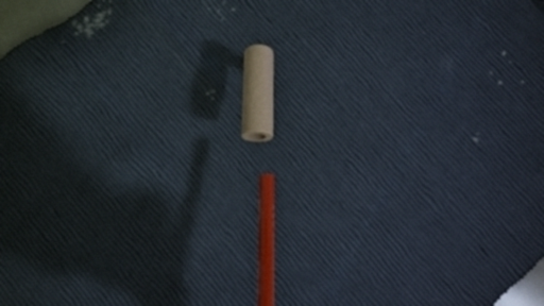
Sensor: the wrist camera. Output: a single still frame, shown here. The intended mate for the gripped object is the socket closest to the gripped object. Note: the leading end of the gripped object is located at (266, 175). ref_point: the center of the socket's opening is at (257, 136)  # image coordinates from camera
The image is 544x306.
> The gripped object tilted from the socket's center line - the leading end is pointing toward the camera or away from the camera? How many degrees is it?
toward, 1°
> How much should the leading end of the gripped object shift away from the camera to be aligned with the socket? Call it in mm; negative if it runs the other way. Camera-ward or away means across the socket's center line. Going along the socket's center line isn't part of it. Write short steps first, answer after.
Leading end at (266, 175), socket at (257, 136)
Gap along the axis ≈ 20.9 mm
Pushed straight in, it lands at (267, 136)
Its miss has a component of 0.5 px toward the camera
Scale that way ≈ 0.63 px/mm
Offset = 0.5 / 0.63 = 0.8 mm
Answer: 0.8
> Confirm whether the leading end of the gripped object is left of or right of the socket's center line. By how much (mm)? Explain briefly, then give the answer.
Leading end at (266, 175), socket at (257, 136)
Gap along the axis ≈ 20.9 mm
Pushed straight in, it lands at (267, 136)
Its miss has a component of 9.9 px right
Scale that way ≈ 1.9 px/mm
Offset = 9.9 / 1.9 = 5.2 mm
Answer: right, 5.2 mm
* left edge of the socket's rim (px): (248, 136)
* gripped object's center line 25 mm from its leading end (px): (266, 226)
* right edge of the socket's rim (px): (266, 136)
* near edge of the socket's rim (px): (257, 133)
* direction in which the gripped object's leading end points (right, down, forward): [0.00, -0.96, 0.27]
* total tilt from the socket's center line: 1°
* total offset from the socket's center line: 5.3 mm
